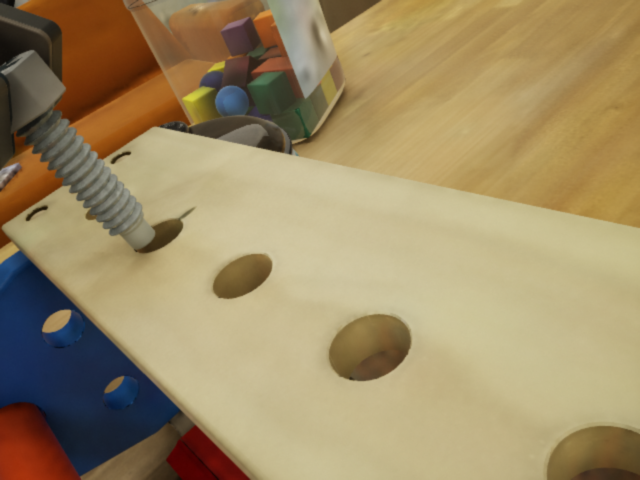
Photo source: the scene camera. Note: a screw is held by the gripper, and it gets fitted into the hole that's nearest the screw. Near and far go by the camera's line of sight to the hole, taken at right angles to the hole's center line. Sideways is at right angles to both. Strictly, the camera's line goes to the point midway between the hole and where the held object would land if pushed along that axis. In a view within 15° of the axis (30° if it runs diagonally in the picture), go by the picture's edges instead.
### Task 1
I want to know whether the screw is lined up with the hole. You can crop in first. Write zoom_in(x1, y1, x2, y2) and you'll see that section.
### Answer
zoom_in(60, 80, 270, 290)
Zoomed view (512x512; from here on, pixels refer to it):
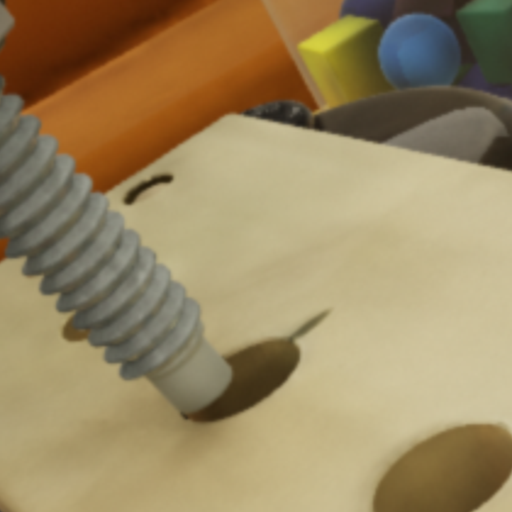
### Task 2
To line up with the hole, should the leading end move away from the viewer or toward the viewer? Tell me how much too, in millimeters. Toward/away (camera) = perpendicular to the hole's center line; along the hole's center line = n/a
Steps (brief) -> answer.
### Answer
Leading end at (206, 391), hole at (240, 378)
Gap along the axis ≈ 2.0 mm
Pushed straight in, it lands at (216, 405)
Its miss has a component of 10.2 px toward the viewer
Scale that way ≈ 3.95 px/mm
Offset = 10.2 / 3.95 = 2.6 mm
Final answer: 2.6 mm away
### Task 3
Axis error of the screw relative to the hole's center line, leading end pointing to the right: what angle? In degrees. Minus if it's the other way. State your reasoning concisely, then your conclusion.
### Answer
Leading end at (206, 391)
20 mm back along its center line: (82, 254)
If it were straight, that would be at (103, 241)
The difference has a component of 24.7 px to the left
At about 10.32 px/mm, that's 24.7 / 10.32 = 2.4 mm
Its tail end leans asin(2.4 / 20) = 7° that way, so its leading end points to the right
Final answer: 7
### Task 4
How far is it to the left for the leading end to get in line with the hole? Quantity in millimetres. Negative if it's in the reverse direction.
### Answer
-3.9
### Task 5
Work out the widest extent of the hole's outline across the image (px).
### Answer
132
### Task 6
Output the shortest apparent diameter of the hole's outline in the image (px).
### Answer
55
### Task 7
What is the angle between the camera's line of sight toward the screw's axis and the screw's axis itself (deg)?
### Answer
66
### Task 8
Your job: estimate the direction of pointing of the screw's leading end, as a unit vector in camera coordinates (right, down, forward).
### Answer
[0.44, 0.69, 0.57]
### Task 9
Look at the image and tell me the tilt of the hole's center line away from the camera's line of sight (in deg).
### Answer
65
